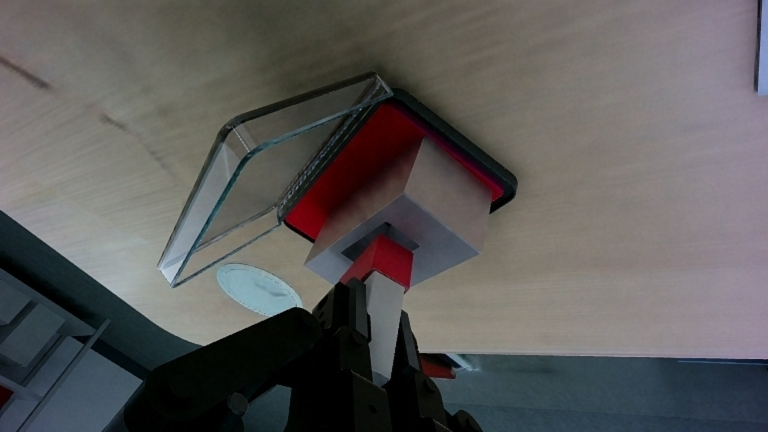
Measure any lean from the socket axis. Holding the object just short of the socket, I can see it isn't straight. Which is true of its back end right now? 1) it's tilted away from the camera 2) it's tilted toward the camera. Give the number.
2

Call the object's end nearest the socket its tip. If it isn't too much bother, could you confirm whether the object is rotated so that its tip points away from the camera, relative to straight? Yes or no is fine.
Yes

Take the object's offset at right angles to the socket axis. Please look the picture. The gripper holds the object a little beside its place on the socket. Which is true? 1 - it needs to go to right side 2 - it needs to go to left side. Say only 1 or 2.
2

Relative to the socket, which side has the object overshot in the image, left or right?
Right

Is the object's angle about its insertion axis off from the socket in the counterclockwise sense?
Yes.

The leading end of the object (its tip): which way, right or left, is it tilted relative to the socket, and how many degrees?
Left, 5.4°

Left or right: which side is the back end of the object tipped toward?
Right

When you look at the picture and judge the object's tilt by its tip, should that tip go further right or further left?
The tip should go further right.

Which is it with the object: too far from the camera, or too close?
Too far from the camera, 5.6 mm.

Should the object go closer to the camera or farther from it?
Closer

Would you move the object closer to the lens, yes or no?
Yes
